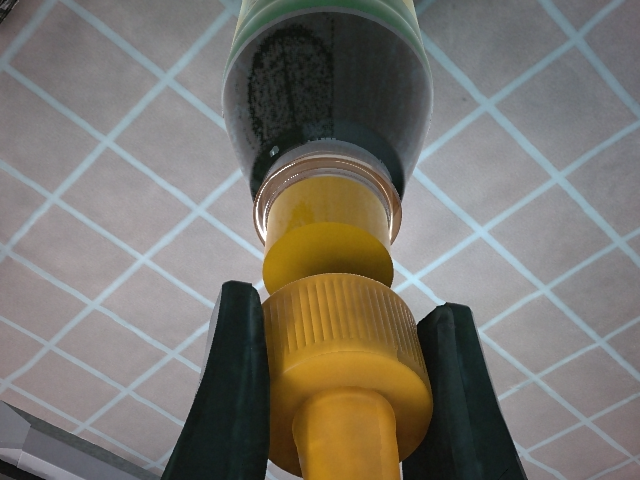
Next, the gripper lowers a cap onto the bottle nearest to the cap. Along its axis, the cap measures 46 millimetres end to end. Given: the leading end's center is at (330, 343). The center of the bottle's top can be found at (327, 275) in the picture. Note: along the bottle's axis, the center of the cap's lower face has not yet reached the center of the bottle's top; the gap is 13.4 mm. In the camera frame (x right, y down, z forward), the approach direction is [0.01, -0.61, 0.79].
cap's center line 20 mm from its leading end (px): (342, 423)
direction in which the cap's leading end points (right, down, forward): [-0.08, -0.52, 0.85]
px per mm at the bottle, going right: 5.2
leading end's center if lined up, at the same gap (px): (327, 323)
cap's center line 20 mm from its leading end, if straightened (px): (331, 432)
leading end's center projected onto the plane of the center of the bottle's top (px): (330, 294)
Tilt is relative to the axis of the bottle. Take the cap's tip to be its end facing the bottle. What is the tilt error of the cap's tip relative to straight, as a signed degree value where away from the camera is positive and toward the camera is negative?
+6°
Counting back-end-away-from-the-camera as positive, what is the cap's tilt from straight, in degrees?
-6 degrees
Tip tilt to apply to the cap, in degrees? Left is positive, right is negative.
-5°
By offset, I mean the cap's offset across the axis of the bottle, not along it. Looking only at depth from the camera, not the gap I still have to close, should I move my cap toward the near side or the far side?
Toward the near side.
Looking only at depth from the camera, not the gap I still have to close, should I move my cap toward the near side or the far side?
Toward the near side.
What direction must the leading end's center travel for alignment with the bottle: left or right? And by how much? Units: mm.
left, 0.5 mm
